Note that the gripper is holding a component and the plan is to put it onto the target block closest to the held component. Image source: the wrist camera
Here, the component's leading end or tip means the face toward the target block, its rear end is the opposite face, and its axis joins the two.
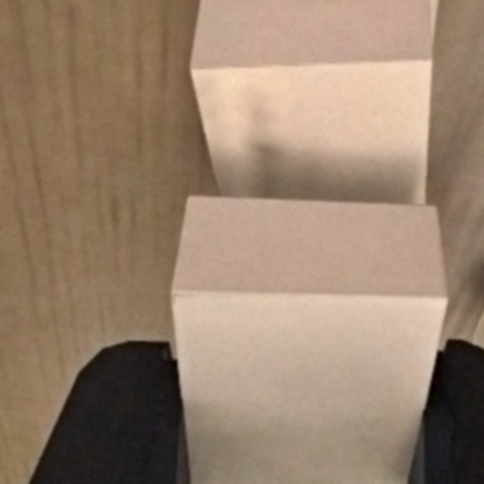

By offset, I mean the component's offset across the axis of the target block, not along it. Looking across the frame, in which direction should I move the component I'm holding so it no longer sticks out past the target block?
To the right.
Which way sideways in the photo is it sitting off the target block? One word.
left
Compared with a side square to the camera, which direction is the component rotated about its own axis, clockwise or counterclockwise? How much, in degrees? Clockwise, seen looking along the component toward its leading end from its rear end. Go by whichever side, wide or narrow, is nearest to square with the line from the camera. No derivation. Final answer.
clockwise, 1°
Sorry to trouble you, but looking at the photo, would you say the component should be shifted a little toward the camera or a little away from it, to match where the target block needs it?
toward
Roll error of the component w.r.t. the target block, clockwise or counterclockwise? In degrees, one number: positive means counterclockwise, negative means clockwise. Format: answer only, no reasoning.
-6
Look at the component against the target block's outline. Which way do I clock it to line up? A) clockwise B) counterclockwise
B
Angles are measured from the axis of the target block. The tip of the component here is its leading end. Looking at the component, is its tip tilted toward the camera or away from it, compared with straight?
away
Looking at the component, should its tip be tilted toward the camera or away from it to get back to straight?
toward
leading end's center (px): (304, 351)
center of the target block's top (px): (323, 214)
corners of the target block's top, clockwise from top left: (184, 67), (435, 57), (421, 316), (245, 322)
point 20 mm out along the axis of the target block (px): (324, 347)
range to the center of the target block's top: 13.2 cm
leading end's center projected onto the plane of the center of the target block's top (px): (305, 265)
